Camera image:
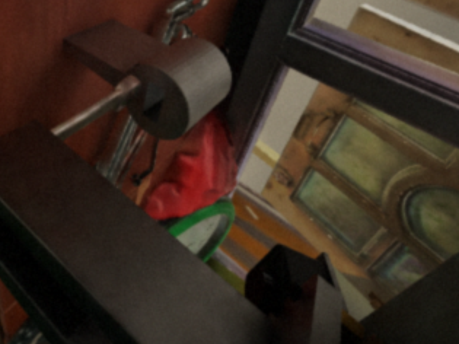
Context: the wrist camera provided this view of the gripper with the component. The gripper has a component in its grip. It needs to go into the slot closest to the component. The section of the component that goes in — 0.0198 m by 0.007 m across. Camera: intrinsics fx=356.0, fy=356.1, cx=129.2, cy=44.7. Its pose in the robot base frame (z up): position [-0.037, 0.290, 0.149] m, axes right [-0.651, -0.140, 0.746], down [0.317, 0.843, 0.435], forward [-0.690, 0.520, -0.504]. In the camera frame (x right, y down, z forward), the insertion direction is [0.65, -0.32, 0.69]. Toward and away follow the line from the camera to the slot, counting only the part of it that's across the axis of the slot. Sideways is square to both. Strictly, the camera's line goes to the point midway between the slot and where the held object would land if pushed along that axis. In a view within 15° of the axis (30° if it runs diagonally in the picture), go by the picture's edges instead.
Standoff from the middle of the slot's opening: 6 mm
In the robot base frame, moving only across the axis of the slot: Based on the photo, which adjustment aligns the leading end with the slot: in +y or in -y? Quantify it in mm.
+y, 8 mm
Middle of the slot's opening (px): [153, 102]
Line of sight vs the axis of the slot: 48 deg
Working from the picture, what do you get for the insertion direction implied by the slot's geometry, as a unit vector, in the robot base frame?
[-1.00, 0.00, 0.00]
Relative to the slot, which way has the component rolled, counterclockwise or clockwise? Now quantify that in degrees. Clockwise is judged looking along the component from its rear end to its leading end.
Clockwise, 16 deg
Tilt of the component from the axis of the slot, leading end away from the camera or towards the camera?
Away
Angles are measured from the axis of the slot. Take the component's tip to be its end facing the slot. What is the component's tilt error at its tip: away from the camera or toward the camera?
The tip is off by 13° away from the camera.
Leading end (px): [133, 87]
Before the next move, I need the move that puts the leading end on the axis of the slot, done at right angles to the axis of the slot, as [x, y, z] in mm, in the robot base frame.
[0.0, 7.7, 9.8]
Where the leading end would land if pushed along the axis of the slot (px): [141, 82]
